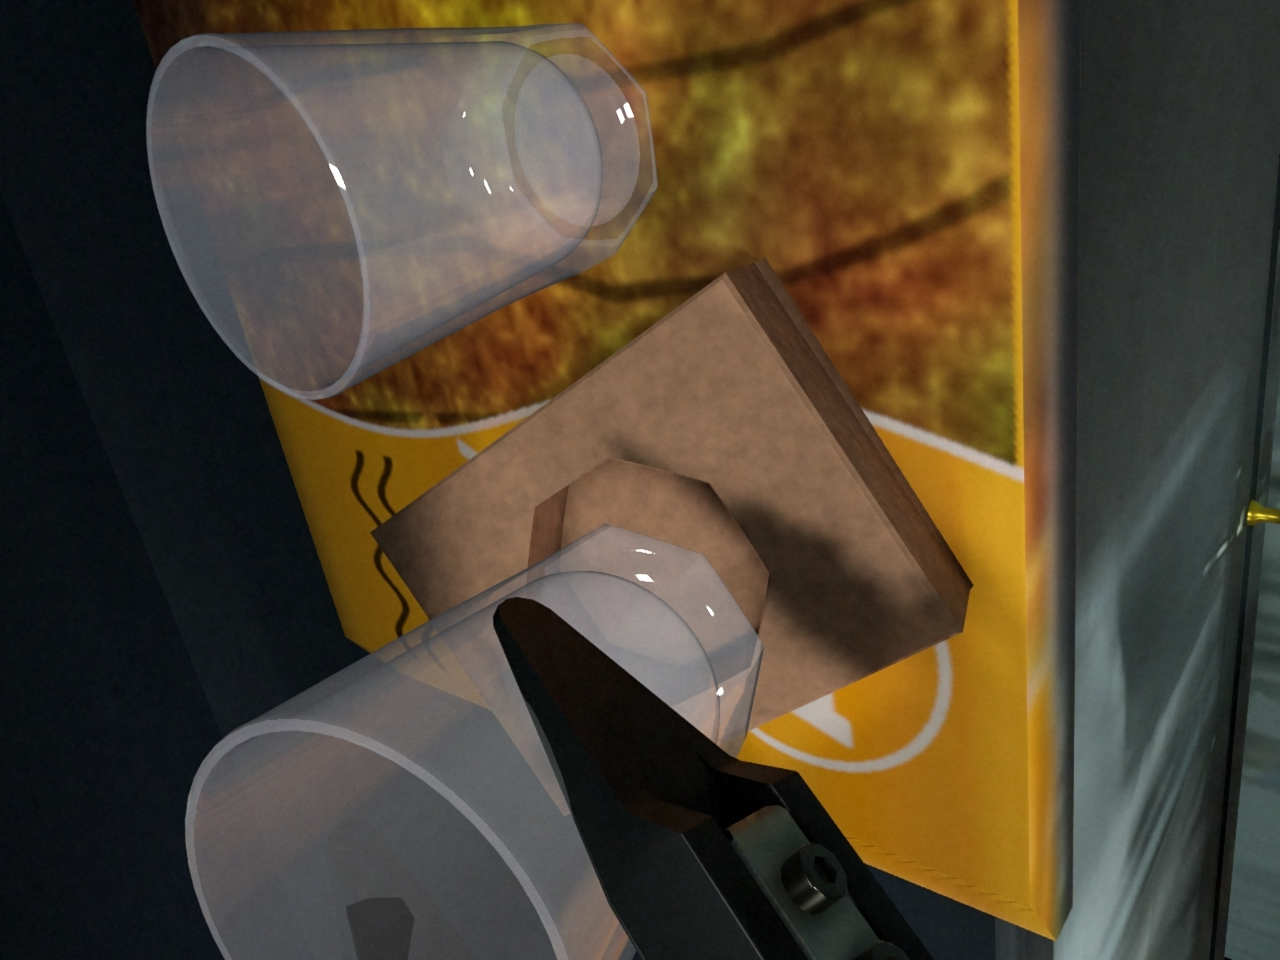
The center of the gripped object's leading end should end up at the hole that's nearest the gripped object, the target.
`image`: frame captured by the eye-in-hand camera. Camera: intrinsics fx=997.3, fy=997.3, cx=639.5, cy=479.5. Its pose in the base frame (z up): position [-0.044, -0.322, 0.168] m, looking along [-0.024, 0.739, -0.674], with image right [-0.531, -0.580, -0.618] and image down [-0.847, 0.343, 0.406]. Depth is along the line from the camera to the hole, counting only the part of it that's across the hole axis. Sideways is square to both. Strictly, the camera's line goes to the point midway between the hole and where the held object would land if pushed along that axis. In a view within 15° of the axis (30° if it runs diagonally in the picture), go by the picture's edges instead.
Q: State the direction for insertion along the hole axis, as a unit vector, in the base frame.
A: [0.02, 0.35, -0.93]
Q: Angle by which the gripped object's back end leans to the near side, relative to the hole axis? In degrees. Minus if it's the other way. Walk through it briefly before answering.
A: Leading end at (645, 642)
50 mm back along its center line: (471, 825)
If it were straight, that would be at (496, 820)
The difference has a component of 22.1 px to the far side
At about 6.12 px/mm, that's 22.1 / 6.12 = 3.6 mm
Its back end leans asin(3.6 / 50) = 4° that way, so its leading end points to the near side
Answer: -4
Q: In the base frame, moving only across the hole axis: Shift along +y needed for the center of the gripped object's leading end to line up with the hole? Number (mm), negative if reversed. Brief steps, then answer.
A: Move right ≈ -7.0 mm, along [-0.95, -0.27, -0.13]
Move to the far side ≈ -0.5 mm, along [-0.30, 0.90, 0.33]
y: -7.0 × -0.27 + -0.5 × 0.9 = 1.4 mm
Answer: 1.4
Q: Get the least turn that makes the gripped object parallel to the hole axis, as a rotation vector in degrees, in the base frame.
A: [5, -1, 0]
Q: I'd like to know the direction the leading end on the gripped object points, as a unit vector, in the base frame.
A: [0.01, 0.28, -0.96]
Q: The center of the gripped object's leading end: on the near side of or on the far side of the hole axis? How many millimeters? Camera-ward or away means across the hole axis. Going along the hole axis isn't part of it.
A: far side, 0.5 mm
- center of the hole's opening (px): (640, 585)
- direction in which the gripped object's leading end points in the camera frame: [0.42, -0.30, 0.85]
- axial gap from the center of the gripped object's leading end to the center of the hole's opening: 11.6 mm
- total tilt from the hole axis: 5 degrees
